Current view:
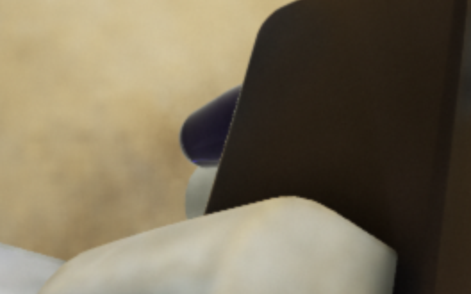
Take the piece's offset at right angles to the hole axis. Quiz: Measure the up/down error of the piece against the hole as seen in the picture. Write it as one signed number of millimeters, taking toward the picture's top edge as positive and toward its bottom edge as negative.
+7 mm
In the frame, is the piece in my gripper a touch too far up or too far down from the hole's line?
up
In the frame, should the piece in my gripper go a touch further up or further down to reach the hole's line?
down
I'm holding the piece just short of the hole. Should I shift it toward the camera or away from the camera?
I should shift it away from the camera.
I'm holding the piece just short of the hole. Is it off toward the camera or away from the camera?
It's off toward the camera.
